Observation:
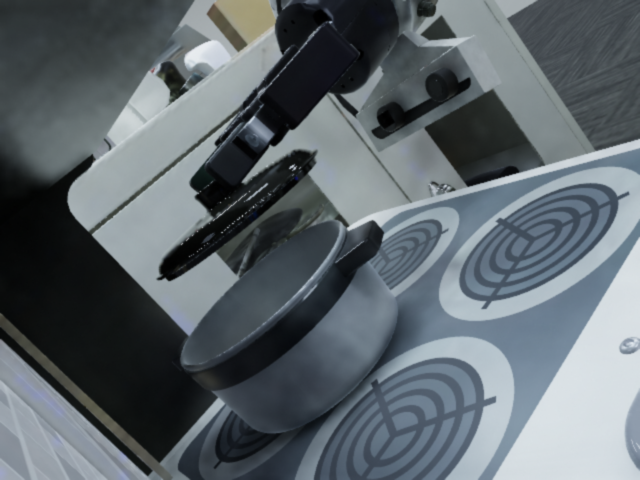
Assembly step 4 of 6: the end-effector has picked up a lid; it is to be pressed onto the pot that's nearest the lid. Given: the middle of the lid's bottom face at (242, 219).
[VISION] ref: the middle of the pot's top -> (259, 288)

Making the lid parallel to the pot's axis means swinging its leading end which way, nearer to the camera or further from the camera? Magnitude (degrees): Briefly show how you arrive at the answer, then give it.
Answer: If it were straight, the lid would be seen about 82° from end-on
It's seen about 86° from end-on
Its top leans 86 - 82 = 4° further from the camera, so its leading end points nearer to the camera
Answer: 4 degrees further
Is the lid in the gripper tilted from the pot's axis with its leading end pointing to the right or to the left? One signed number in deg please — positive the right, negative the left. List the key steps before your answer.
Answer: Leading end at (242, 219)
20 mm back along its center line: (221, 193)
If it were straight, that would be at (220, 194)
The difference has a component of 1.2 px to the right
At about 1.67 px/mm, that's 1.2 / 1.67 = 0.7 mm
Its top leans asin(0.7 / 20) = 2° that way, so its leading end points to the left
Answer: -2
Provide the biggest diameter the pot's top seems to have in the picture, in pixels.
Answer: 215
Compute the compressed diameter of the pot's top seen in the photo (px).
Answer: 51
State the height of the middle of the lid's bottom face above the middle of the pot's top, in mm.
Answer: 33.7
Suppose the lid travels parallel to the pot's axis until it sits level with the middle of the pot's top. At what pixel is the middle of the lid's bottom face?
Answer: (278, 259)
